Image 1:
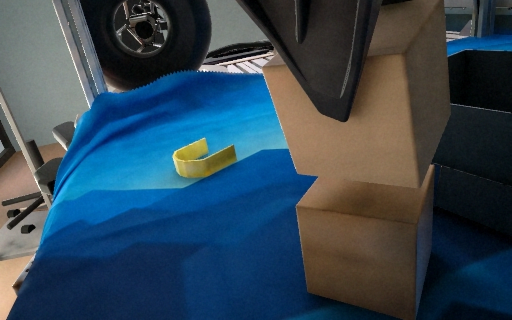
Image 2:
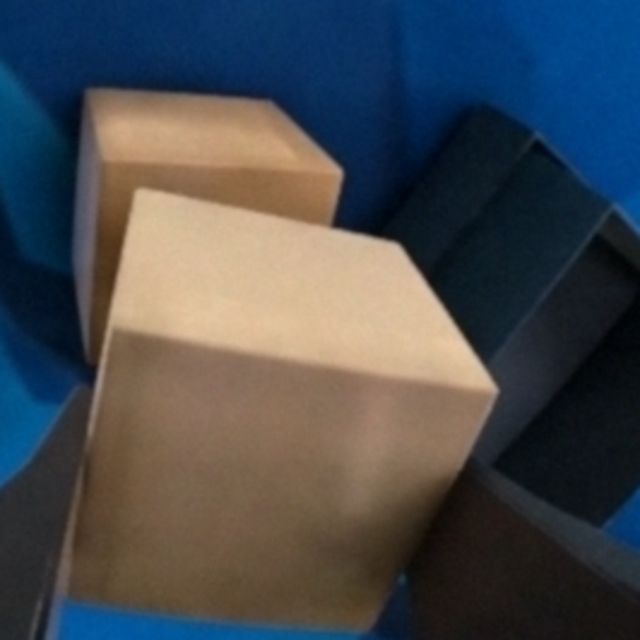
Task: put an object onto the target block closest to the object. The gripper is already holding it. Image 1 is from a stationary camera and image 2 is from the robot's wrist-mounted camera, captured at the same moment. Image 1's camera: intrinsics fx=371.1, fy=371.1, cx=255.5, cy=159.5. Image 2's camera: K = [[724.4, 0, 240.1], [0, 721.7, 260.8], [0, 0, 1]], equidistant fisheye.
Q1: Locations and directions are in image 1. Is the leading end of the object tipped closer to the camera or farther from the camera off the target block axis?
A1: farther

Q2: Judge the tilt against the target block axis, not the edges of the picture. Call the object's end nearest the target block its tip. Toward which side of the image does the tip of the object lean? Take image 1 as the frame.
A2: Right

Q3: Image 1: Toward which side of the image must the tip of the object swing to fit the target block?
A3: Left

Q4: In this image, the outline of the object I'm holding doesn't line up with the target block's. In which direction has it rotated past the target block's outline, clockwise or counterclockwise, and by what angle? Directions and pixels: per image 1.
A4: Clockwise, 5.9°.

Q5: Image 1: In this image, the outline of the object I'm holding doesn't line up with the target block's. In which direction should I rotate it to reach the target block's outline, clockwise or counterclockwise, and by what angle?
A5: Counterclockwise, 5.9°.

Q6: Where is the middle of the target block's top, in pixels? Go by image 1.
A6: (367, 184)

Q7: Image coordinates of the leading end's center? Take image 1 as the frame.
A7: (373, 144)

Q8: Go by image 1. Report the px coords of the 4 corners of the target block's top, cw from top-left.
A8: (333, 156), (435, 164), (417, 225), (294, 205)

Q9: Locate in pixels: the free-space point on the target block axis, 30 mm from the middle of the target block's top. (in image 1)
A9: (365, 132)

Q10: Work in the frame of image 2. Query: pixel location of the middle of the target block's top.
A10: (211, 271)

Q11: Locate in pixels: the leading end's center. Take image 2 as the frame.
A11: (238, 334)

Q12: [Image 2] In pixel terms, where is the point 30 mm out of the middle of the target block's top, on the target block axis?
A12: (243, 339)

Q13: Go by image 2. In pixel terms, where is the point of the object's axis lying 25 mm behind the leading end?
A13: (248, 395)

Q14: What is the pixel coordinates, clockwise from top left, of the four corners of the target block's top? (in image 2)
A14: (101, 156), (345, 170), (299, 361), (86, 367)

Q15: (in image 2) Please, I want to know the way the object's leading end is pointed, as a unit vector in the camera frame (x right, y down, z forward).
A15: [-0.08, -0.40, 0.91]

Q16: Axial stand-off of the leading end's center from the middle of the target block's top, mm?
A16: 22.9 mm

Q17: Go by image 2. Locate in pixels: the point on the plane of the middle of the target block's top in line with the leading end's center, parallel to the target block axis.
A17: (215, 283)

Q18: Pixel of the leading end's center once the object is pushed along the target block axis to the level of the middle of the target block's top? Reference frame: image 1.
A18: (375, 183)

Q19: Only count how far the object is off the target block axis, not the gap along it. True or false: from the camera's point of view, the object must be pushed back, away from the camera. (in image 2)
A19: False
